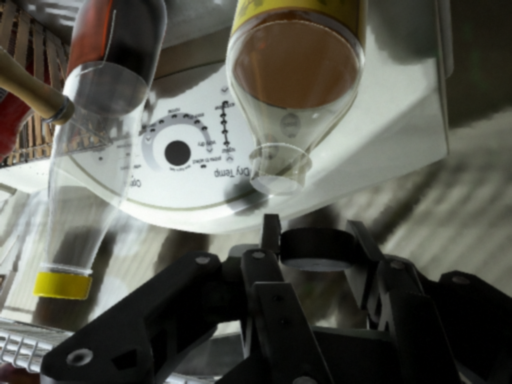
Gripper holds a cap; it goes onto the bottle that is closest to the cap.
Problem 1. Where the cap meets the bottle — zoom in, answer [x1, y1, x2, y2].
[242, 90, 512, 360]
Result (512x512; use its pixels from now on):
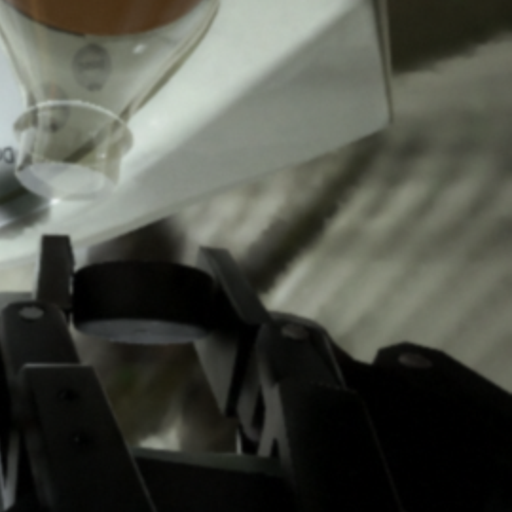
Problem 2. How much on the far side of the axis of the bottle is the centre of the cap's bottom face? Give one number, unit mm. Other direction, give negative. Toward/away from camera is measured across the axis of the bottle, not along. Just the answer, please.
-2.9
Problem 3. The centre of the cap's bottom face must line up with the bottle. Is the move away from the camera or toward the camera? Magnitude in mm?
away, 2.9 mm
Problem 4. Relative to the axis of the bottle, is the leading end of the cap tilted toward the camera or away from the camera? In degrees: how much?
toward, 0.5°
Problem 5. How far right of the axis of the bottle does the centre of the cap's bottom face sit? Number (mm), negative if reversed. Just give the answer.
19.5
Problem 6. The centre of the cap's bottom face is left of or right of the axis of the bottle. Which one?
right
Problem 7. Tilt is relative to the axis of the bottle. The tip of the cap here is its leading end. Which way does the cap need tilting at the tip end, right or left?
Right
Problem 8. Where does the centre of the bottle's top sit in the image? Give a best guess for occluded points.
(65, 183)
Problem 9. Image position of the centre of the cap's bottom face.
(141, 278)
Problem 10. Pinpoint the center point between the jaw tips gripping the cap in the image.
(129, 275)
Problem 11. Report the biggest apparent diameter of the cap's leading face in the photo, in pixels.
141 px
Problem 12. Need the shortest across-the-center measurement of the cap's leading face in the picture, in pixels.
36 px
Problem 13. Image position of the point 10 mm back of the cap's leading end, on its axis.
(141, 324)
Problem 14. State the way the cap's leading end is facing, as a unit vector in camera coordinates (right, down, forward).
[0.08, -0.93, 0.36]
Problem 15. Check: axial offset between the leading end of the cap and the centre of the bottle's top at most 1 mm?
no
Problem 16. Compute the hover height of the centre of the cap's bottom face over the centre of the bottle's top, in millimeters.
21.6 mm
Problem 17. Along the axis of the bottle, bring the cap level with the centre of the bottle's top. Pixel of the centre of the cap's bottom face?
(150, 187)
